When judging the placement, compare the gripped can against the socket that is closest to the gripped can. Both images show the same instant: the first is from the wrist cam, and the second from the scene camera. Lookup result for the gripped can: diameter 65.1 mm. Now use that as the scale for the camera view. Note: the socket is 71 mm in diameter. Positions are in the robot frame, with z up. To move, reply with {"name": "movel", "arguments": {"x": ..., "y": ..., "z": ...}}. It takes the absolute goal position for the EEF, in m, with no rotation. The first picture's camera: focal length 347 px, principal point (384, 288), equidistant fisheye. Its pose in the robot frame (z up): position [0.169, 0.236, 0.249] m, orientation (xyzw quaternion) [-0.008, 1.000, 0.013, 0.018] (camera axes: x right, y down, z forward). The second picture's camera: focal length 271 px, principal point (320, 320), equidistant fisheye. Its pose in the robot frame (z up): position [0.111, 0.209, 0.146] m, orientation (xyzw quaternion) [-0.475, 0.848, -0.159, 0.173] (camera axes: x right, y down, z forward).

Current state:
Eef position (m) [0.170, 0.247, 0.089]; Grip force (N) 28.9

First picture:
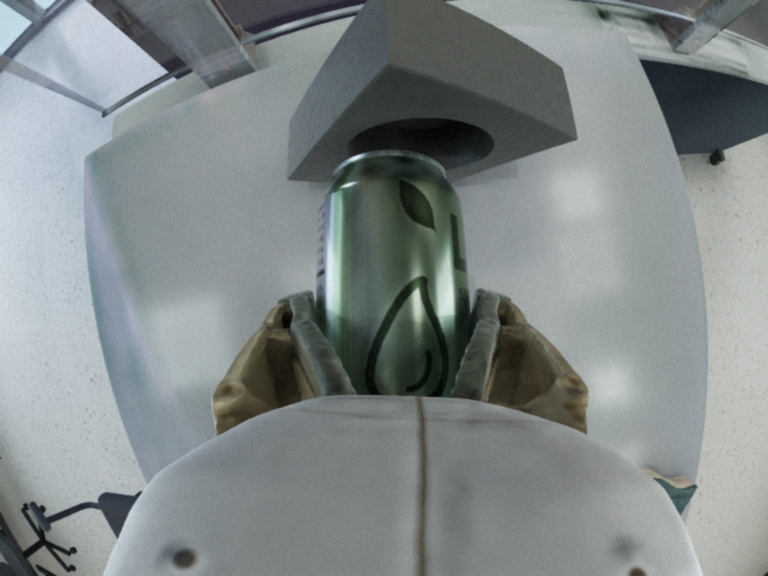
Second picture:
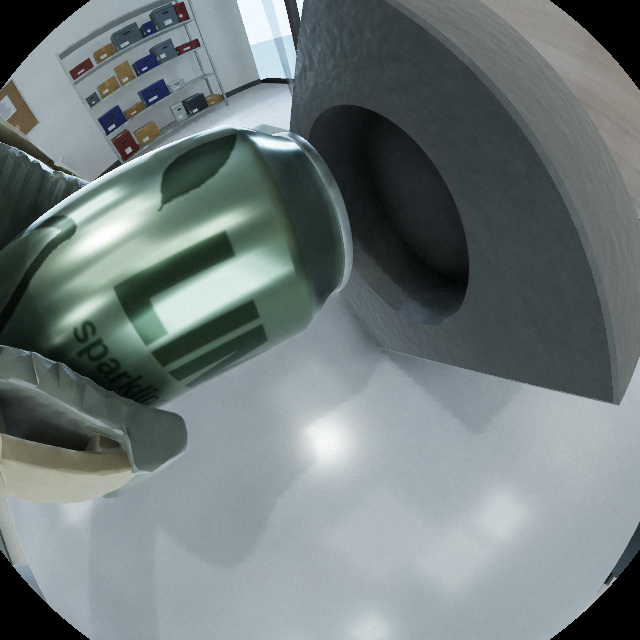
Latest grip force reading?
28.9 N
